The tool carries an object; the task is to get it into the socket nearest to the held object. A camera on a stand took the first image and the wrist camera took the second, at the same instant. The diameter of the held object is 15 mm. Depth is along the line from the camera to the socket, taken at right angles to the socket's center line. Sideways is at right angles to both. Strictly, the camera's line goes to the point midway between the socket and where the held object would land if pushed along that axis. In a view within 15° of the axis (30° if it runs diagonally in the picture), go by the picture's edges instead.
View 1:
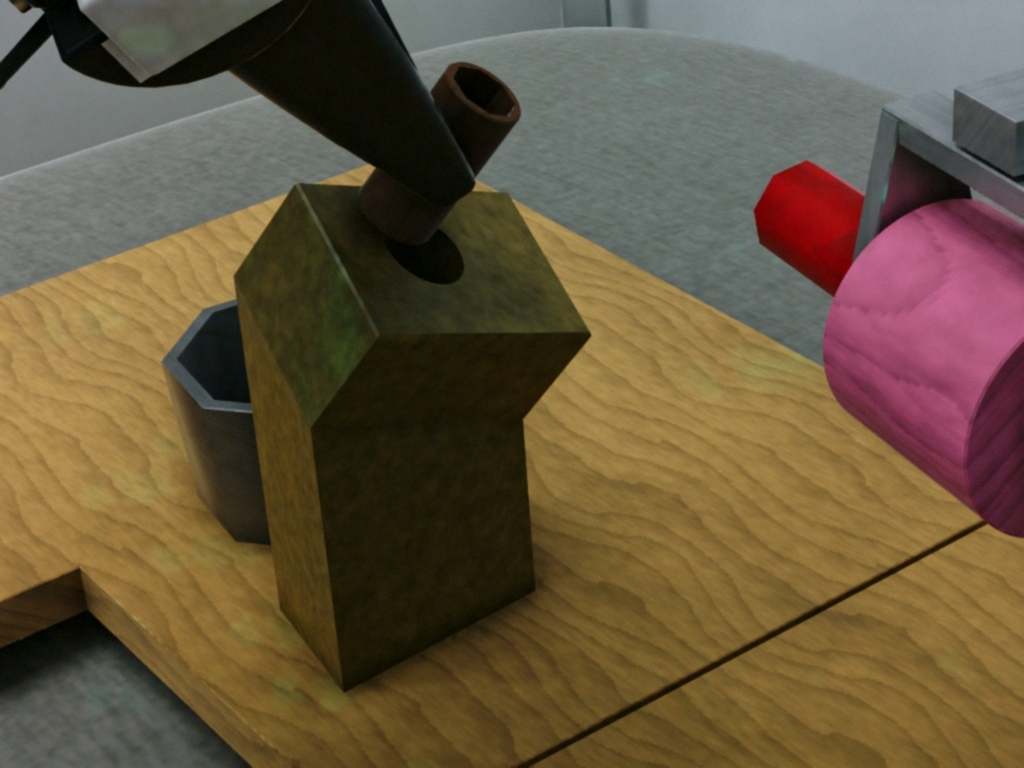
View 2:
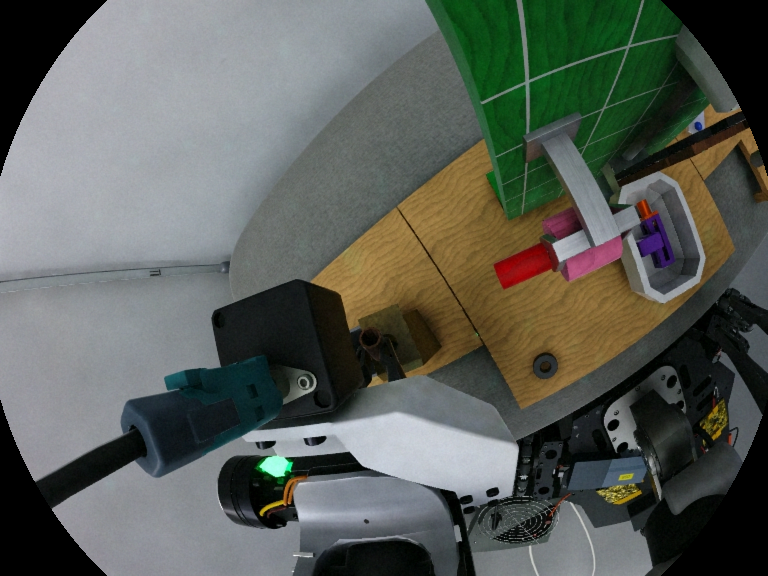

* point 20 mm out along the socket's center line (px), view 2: (381, 335)
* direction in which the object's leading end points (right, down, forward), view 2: [0.24, 0.52, 0.82]
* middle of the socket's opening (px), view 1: (423, 249)
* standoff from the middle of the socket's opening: 0.23 cm
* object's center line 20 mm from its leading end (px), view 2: (374, 342)
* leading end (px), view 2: (381, 351)
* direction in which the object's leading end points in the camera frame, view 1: [-0.54, 0.66, 0.53]
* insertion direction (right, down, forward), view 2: [0.19, 0.49, 0.85]
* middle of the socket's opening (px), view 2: (386, 344)
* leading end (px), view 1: (394, 214)
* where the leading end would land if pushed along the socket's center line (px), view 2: (381, 352)
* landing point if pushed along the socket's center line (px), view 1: (387, 223)
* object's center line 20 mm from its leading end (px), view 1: (453, 133)
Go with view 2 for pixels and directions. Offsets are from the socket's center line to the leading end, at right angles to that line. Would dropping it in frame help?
No
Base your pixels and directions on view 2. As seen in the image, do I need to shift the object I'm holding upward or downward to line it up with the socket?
upward
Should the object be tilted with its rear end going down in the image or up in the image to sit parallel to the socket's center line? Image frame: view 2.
down
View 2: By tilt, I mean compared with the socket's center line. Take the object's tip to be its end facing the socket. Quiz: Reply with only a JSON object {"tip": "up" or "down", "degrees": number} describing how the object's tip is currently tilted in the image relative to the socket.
{"tip": "down", "degrees": 2.4}
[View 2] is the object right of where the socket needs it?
no
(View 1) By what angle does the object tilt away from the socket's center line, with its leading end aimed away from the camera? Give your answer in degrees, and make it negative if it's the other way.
-3.7
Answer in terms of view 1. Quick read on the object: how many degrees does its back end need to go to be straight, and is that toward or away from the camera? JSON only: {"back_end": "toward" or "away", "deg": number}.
{"back_end": "toward", "deg": 3.7}
